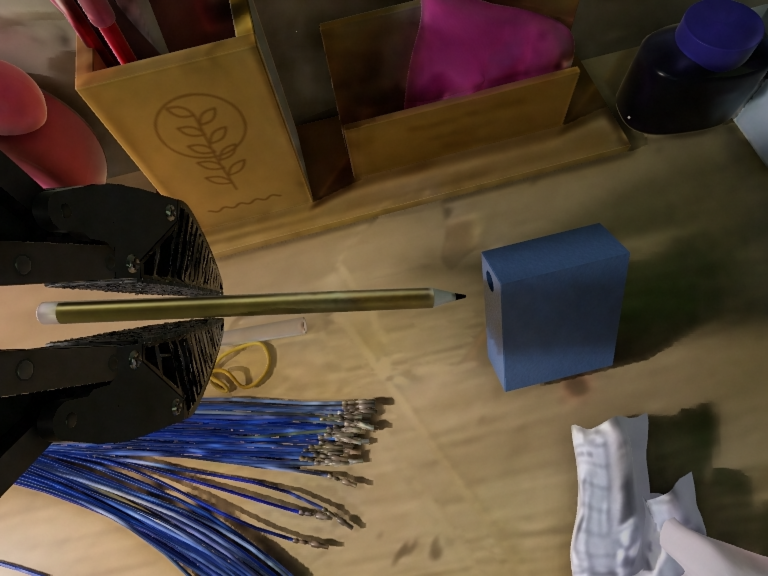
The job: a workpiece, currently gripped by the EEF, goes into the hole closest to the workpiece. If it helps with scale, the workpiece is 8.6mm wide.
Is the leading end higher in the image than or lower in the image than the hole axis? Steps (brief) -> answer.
Leading end at [466, 296], hole at [489, 281]
Gap along the axis ≈ 12.0 mm
Pushed straight in, it lands at [494, 289]
Its miss has a component of 9.0 px down in the image
Scale that way ≈ 2.4 px/mm
Offset = 9.0 / 2.4 = 3.8 mm
Final answer: Lower
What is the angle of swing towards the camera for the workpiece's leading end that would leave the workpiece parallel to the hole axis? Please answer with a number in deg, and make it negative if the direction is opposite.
5
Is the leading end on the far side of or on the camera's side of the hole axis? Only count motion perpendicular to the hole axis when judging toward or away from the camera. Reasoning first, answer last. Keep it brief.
Leading end at [466, 296], hole at [489, 281]
Gap along the axis ≈ 12.0 mm
Pushed straight in, it lands at [494, 289]
Its miss has a component of 2.5 px towards the camera
Scale that way ≈ 0.57 px/mm
Offset = 2.5 / 0.57 = 4.4 mm
Final answer: Camera's side
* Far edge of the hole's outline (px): [487, 281]
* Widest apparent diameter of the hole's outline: 22 px
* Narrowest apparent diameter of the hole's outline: 5 px
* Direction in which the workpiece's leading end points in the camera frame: [0.99, -0.04, 0.11]
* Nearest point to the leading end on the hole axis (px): [462, 288]
